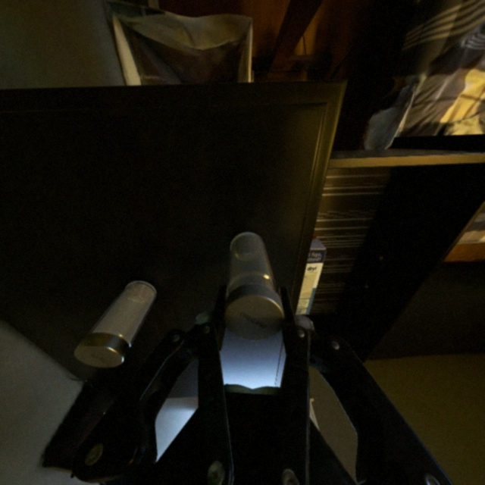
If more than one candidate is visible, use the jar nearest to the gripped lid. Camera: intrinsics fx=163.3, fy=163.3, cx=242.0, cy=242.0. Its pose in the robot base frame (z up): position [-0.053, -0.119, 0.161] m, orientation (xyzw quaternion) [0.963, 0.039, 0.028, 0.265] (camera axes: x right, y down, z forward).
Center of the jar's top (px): (251, 291)
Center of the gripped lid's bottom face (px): (253, 306)
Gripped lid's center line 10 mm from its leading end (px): (253, 316)
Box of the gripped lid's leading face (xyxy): [225, 283, 281, 326]
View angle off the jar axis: 48 degrees
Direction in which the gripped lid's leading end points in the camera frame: [0.06, -0.38, 0.92]
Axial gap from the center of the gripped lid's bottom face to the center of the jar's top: 14.6 mm
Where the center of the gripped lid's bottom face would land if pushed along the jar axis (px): (251, 292)
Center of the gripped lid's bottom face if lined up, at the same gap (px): (253, 305)
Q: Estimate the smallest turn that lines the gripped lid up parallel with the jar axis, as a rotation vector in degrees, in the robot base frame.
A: [8, 6, 0]
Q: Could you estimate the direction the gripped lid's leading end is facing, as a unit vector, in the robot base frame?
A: [0.11, -0.13, -0.99]
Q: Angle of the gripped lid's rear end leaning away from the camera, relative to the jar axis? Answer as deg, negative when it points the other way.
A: -9
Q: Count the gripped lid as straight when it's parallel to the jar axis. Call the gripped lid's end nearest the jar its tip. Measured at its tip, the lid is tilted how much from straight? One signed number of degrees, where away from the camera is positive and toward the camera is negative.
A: +9°
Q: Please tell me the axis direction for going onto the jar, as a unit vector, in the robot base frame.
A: [0.00, 0.00, -1.00]
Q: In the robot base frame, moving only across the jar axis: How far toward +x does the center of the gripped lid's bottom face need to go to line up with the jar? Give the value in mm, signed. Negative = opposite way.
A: -0.1
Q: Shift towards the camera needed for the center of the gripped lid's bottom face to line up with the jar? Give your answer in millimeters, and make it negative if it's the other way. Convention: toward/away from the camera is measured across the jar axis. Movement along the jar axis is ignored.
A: 0.3
